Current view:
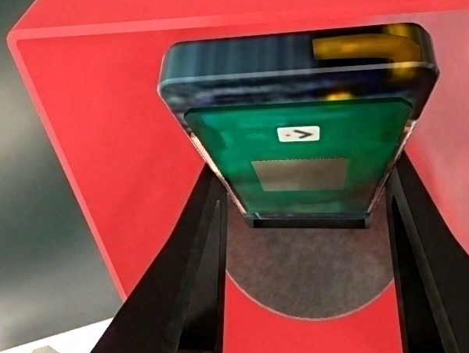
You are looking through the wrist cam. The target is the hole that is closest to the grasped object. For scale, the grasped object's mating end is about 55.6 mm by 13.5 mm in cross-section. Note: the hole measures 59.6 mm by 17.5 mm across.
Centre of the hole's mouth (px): x=306, y=209
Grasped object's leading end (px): x=305, y=208
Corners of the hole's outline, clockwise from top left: x=245, y=192, x=370, y=191, x=373, y=229, x=244, y=228
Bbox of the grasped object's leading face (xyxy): [249, 196, 364, 220]
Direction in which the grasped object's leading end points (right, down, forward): [0.16, 0.43, 0.89]

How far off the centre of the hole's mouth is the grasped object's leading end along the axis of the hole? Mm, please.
Unclear from nearly end-on: about 0 to 10 mm. A side view would settle it.
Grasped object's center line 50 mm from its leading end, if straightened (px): x=301, y=175
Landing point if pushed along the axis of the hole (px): x=306, y=210

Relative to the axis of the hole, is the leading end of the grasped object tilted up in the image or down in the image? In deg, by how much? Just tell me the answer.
Down, 3°

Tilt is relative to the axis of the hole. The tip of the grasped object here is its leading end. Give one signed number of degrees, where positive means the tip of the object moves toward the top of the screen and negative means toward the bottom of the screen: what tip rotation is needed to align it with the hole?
3
